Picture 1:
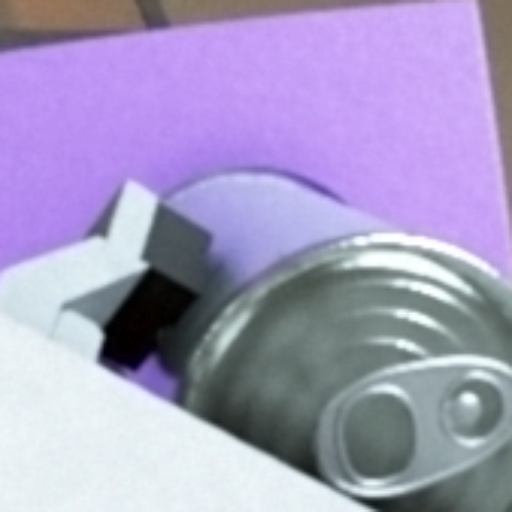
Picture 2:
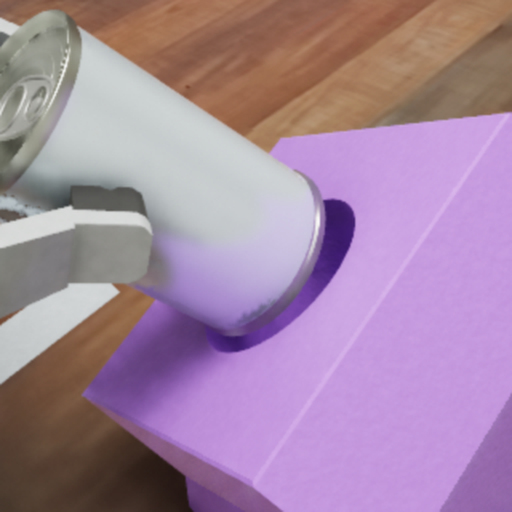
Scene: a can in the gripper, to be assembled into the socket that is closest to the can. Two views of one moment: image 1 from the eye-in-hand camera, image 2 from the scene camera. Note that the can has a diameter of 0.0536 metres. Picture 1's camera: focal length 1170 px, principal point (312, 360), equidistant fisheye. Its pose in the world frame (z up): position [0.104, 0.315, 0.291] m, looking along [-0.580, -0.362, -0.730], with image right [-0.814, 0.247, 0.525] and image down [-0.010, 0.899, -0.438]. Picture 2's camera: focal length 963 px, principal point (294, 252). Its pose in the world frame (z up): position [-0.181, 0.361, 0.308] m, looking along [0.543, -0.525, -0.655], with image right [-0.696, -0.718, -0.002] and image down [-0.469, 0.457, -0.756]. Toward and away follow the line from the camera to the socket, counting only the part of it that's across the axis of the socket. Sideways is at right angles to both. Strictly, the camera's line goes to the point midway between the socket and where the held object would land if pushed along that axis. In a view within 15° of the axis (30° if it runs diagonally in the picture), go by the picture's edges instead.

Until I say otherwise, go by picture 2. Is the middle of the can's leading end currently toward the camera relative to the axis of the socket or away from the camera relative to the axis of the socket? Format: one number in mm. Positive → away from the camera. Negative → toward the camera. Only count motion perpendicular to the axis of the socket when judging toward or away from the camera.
2.6
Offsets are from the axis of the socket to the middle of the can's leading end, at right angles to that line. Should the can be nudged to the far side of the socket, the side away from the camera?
No
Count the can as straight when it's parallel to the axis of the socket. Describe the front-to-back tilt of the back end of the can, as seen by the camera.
Leaning toward the camera
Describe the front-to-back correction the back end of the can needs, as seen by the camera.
Leaning away from the camera
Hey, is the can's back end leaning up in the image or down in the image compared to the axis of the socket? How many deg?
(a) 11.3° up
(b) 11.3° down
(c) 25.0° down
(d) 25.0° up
b
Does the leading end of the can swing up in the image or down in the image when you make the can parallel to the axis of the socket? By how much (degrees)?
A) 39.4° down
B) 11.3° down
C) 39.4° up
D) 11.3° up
B
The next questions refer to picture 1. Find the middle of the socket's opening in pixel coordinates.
(251, 309)
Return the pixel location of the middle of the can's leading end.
(239, 303)
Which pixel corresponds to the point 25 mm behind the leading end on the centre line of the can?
(267, 331)
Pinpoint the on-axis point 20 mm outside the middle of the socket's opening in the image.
(253, 306)
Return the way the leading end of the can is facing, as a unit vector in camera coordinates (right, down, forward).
[-0.26, -0.25, 0.93]
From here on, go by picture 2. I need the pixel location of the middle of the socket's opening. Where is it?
(277, 273)
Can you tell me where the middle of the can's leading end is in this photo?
(259, 252)
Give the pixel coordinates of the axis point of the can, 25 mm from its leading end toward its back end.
(196, 216)
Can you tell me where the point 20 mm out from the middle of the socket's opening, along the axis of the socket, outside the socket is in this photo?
(232, 229)
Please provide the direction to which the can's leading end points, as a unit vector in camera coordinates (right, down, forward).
[0.68, 0.40, 0.61]
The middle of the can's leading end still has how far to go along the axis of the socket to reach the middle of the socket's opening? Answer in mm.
7.9 mm
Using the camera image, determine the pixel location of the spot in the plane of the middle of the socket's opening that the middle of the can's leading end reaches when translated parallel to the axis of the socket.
(276, 269)
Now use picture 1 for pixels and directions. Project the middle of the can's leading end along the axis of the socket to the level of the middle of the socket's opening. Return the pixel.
(239, 304)
